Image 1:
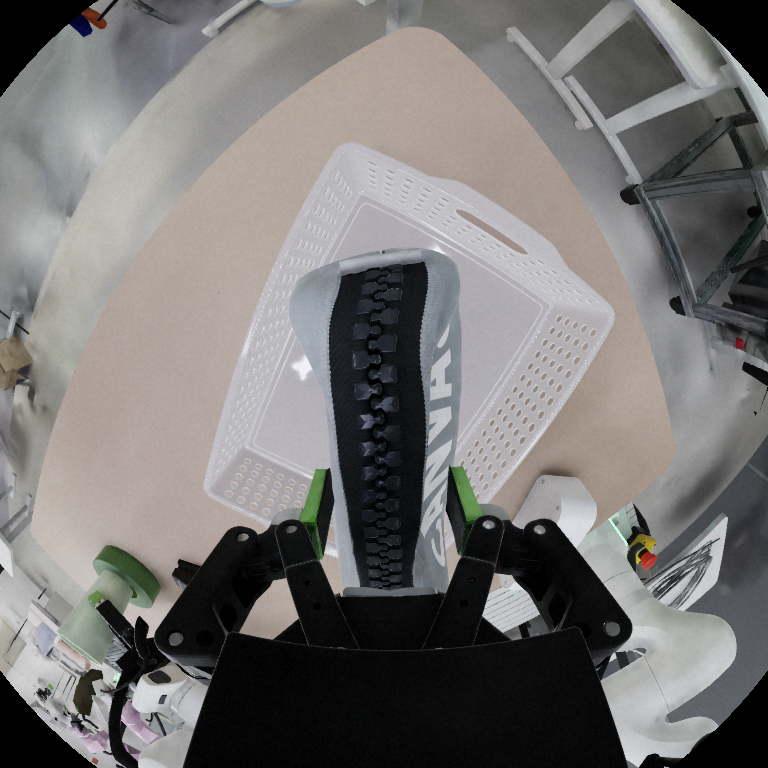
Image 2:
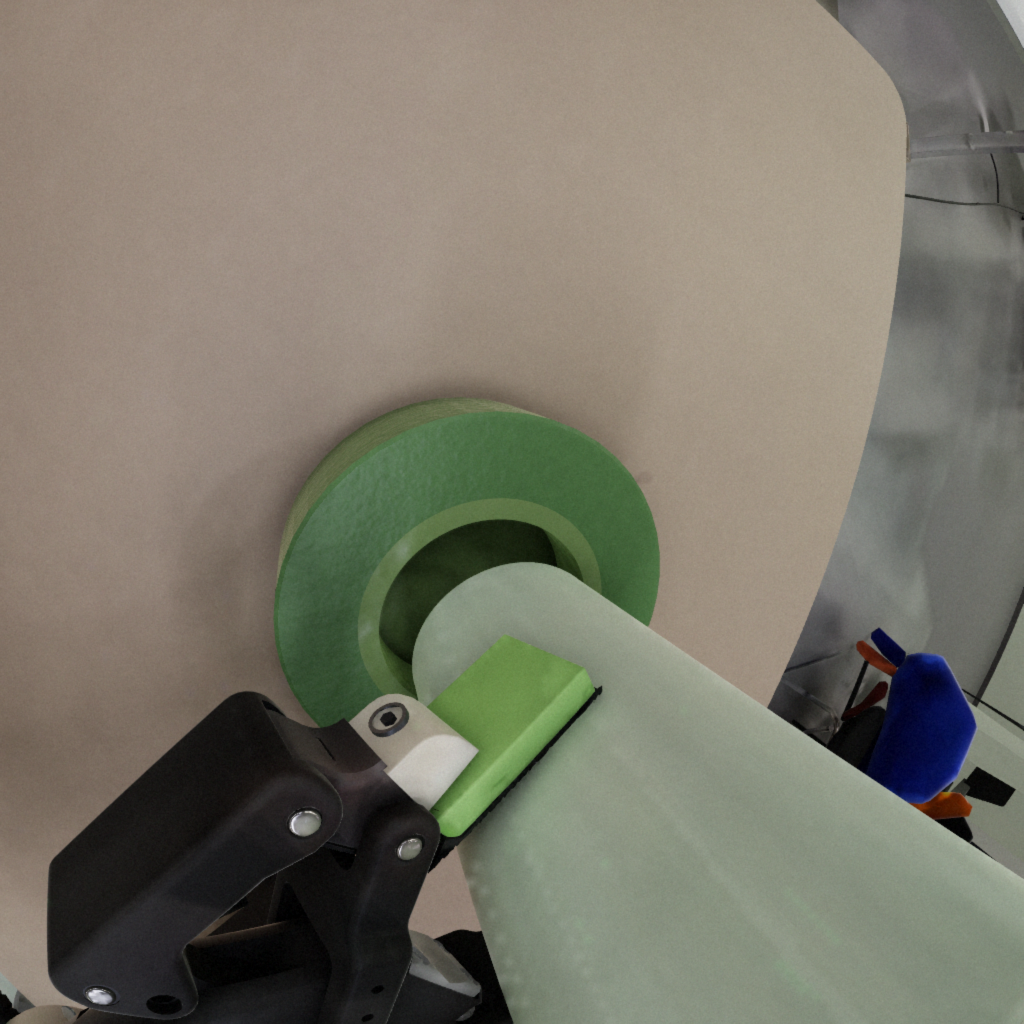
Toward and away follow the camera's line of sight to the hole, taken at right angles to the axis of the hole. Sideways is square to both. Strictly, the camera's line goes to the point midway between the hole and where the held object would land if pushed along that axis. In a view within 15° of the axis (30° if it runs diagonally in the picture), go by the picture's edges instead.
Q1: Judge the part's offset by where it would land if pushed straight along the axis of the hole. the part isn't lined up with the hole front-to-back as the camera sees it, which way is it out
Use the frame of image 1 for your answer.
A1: forward, toward the camera

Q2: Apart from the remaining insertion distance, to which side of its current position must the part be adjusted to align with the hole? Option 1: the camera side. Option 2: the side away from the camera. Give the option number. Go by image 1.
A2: 2

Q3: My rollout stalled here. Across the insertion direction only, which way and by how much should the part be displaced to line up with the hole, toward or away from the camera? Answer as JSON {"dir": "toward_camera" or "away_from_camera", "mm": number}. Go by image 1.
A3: {"dir": "away_from_camera", "mm": 10.4}

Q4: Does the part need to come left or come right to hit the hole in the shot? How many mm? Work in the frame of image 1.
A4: Right, 8.0 mm

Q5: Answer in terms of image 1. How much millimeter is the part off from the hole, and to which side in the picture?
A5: 8.0 mm to the left
